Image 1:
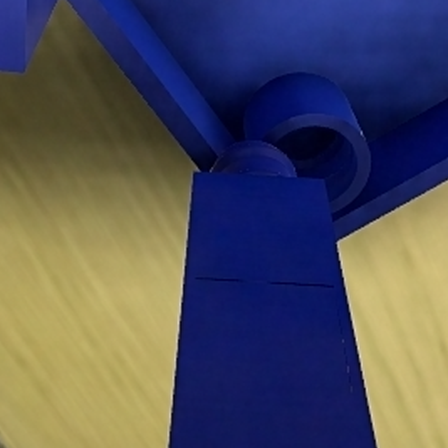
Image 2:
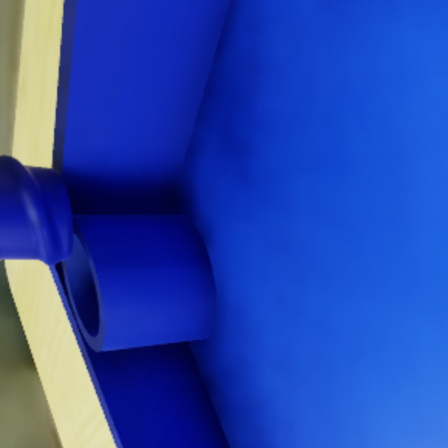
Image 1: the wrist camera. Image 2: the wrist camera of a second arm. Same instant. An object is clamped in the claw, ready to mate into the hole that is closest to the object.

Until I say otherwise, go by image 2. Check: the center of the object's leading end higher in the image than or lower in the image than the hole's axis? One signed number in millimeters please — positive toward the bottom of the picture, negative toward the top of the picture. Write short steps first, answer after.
Leading end at x=61, y=216, hole at x=81, y=285
Gap along the axis ≈ 0.8 mm
Pushed straight in, it lands at x=65, y=216
Its miss has a component of 71.1 px toward the top of the picture
Scale that way ≈ 4.55 px/mm
Offset = 71.1 / 4.55 = 15.6 mm
=> -15.6
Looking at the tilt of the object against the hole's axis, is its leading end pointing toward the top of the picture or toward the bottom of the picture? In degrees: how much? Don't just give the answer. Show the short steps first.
Leading end at x=61, y=216
10 mm back along its center line: x=8, y=212
If it were straight, that would be at x=9, y=216
The difference has a component of 3.4 px toward the top of the picture
At about 4.96 px/mm, that's 3.4 / 4.96 = 0.7 mm
Its back end leans asin(0.7 / 10) = 4° that way, so its leading end points toward the bottom of the picture
=> Down, 4°
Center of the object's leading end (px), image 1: x=251, y=173
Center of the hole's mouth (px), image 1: x=311, y=167
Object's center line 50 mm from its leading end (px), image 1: x=257, y=304
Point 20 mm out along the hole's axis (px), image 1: x=324, y=211
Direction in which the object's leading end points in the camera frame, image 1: [0.01, -0.36, 0.93]
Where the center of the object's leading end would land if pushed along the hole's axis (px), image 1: x=251, y=171
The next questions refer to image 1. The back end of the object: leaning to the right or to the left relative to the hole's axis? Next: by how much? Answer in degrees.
Left, 4°
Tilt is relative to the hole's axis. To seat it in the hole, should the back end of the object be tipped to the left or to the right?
right
